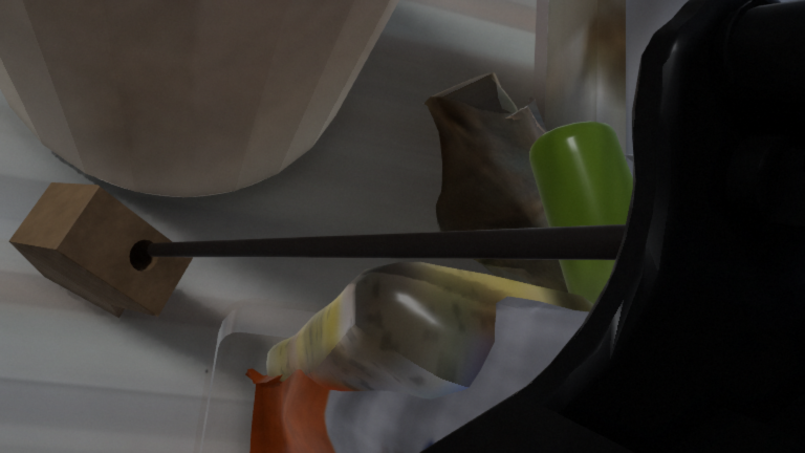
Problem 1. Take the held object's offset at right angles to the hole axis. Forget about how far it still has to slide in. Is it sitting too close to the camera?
Yes
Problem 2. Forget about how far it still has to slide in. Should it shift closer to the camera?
No
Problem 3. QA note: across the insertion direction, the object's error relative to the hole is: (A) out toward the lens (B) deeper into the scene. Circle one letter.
A
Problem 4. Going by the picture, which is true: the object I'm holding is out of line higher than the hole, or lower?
higher
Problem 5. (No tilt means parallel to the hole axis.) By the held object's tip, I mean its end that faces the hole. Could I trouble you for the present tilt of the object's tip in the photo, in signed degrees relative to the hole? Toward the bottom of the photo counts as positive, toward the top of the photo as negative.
+5°
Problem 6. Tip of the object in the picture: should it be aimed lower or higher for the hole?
higher
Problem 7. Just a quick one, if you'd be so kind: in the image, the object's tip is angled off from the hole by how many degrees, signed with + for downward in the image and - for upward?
+5°
